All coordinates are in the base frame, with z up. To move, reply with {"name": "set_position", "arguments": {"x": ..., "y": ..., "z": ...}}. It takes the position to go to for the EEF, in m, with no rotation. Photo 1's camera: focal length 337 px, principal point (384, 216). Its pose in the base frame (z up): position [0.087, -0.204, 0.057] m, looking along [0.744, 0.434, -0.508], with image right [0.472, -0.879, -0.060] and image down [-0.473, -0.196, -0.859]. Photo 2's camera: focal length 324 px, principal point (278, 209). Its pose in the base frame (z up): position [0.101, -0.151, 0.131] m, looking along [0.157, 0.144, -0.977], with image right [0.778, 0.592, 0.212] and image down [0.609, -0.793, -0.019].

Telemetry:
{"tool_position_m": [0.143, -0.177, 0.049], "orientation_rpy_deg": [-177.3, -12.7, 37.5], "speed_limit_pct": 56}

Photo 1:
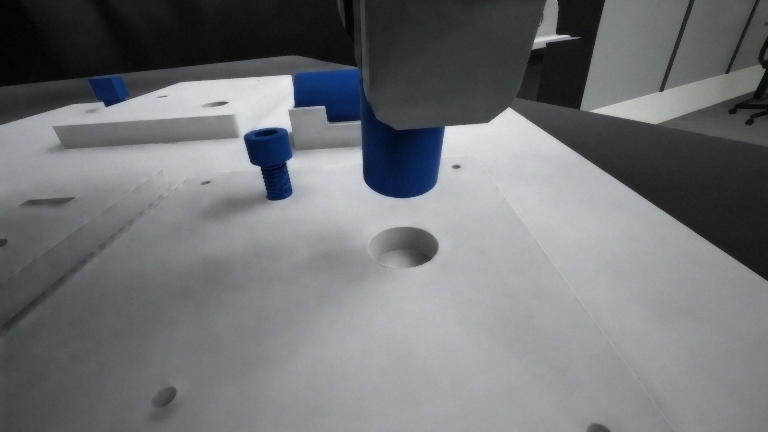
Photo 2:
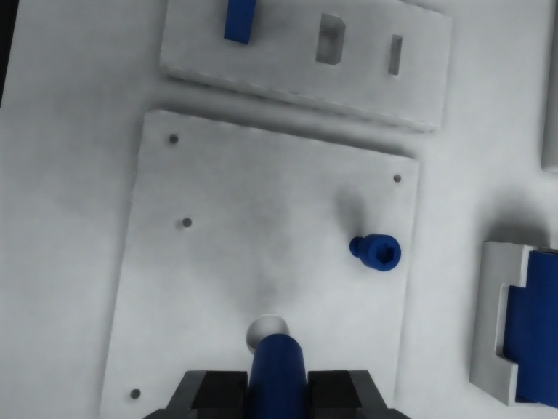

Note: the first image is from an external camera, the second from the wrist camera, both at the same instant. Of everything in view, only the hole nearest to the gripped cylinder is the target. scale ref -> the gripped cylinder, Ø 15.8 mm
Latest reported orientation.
[-177.3, -12.7, 37.5]

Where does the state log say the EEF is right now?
[0.143, -0.177, 0.049]

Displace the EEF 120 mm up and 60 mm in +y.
{"name": "set_position", "arguments": {"x": 0.143, "y": -0.117, "z": 0.169}}
